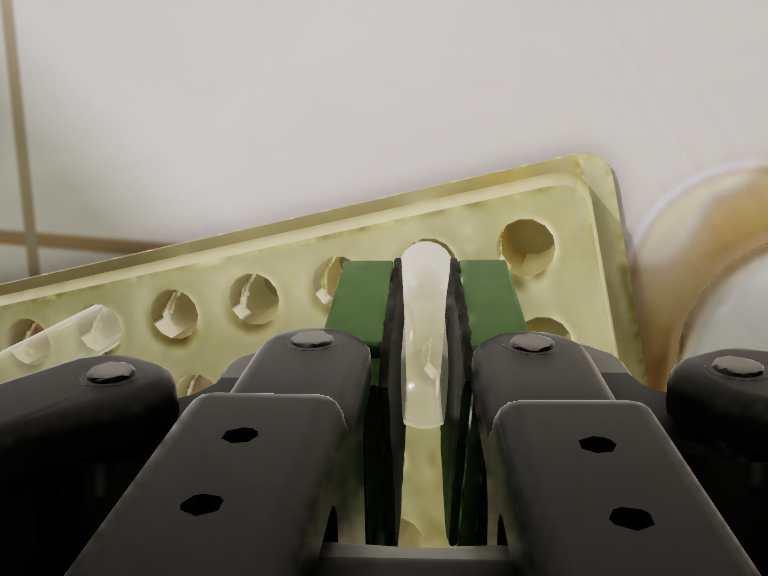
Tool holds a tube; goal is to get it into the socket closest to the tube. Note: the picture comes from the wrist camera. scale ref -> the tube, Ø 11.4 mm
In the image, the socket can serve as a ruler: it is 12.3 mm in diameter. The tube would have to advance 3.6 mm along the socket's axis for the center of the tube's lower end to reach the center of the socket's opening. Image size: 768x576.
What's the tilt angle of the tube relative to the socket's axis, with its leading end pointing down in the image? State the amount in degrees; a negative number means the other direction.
0
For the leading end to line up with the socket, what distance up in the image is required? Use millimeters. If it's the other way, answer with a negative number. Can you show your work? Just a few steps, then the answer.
Leading end at (426, 266), socket at (429, 265)
Gap along the axis ≈ 3.6 mm
Pushed straight in, it lands at (429, 262)
Its miss has a component of 3.0 px up in the image
Scale that way ≈ 4.5 px/mm
Offset = 3.0 / 4.5 = 0.7 mm
Answer: -0.7
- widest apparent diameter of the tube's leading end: 54 px
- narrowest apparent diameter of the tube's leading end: 51 px
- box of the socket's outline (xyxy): [401, 238, 457, 293]
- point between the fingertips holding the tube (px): (424, 332)
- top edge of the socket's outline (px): (429, 237)
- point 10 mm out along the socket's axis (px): (419, 277)
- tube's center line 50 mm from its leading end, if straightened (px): (364, 341)
